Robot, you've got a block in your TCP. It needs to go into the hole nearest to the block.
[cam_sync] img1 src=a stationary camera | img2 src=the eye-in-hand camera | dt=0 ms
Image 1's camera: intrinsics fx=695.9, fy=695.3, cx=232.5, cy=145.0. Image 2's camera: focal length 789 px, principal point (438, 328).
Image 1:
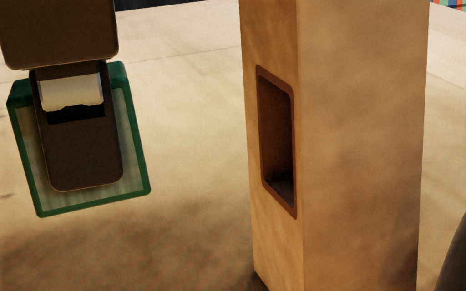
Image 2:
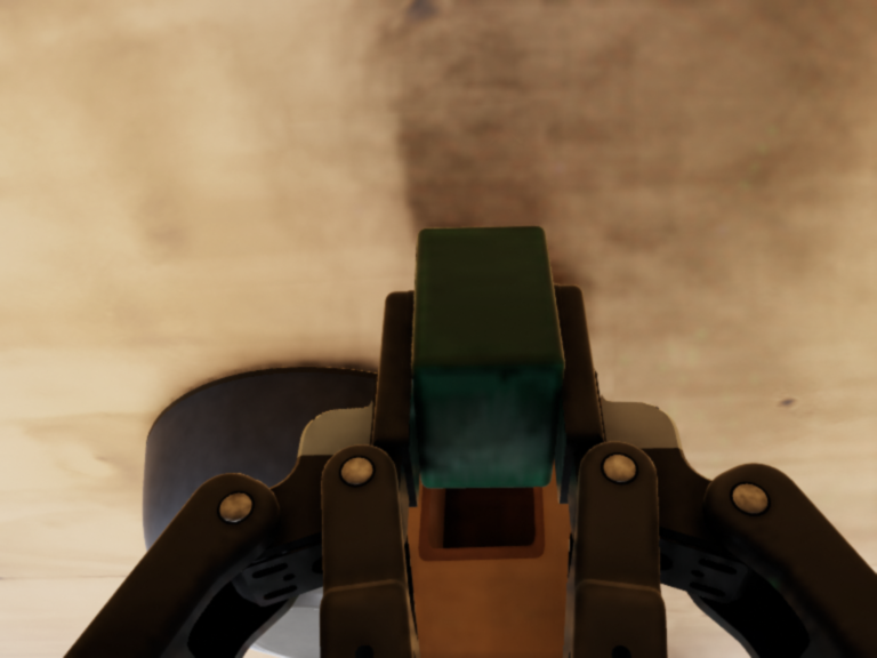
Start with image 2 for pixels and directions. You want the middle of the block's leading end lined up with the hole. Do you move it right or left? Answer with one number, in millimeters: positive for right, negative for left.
-3.6

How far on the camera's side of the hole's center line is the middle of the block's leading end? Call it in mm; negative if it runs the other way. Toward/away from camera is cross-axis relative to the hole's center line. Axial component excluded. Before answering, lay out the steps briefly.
Image 2: leading end at (482, 414), hole at (481, 476)
Image 1: leading end at (137, 125), hole at (275, 140)
Let g be the gap along the axis, d the offset away from image 2's camera, and s the offset to the right in image 2
s ≈ 3.6 mm
In image 2 it looks 12.7 mm out along the axis: 0.53 g + 0.85 d - 0.01 s = 12.7
In image 1 it looks 42.5 mm out along the axis: 0.94 g + 0.08 d + 0.34 s = 42.5
Solving: g = 45.0 mm, d = -13.1 mm
So: 13.1

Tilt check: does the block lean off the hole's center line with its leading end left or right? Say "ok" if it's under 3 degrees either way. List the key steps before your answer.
Leading end at (482, 414)
30 mm back along its center line: (484, 311)
If it were straight, that would be at (462, 320)
The difference has a component of 23.2 px right
At about 5.37 px/mm, that's 23.2 / 5.37 = 4.3 mm
Its back end leans asin(4.3 / 30) = 8° that way, so its leading end points left
So: Left

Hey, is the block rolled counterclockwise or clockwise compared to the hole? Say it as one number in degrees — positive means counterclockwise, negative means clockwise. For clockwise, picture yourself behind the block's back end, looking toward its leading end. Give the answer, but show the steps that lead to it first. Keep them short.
Across its leading end, its midline runs from (423, 415) to (542, 413)
Matched to the hole, that would run from (423, 413) to (543, 415)
So it's rolled about 3° counterclockwise
So: 3

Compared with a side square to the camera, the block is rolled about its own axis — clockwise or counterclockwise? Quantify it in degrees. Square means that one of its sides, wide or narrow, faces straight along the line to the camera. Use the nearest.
Counterclockwise, 2 degrees

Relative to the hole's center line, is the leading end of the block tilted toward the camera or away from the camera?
Toward

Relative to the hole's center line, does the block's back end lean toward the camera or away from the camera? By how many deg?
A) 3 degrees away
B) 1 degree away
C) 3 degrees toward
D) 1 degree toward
A

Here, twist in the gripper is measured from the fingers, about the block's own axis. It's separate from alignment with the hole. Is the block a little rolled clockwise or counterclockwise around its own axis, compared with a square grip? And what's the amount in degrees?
Counterclockwise, 1 degree
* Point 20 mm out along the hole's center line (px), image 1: (220, 151)
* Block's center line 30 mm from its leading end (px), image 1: (43, 145)
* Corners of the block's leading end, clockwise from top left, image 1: (122, 58), (128, 77), (152, 195), (145, 167)
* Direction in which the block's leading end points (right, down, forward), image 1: [0.97, -0.21, 0.14]
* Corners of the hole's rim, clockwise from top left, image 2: (435, 417), (530, 411), (535, 545), (427, 548)
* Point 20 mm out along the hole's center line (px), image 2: (471, 434)
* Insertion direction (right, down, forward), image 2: [0.17, 0.66, 0.73]
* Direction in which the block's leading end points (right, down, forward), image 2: [0.03, 0.72, 0.70]
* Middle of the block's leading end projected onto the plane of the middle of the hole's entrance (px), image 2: (505, 516)
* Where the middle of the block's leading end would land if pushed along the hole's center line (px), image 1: (267, 102)

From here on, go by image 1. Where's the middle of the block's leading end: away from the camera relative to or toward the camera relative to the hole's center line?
Away

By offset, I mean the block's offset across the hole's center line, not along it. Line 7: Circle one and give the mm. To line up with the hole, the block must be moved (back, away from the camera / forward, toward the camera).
Forward, toward the camera, 1.1 mm
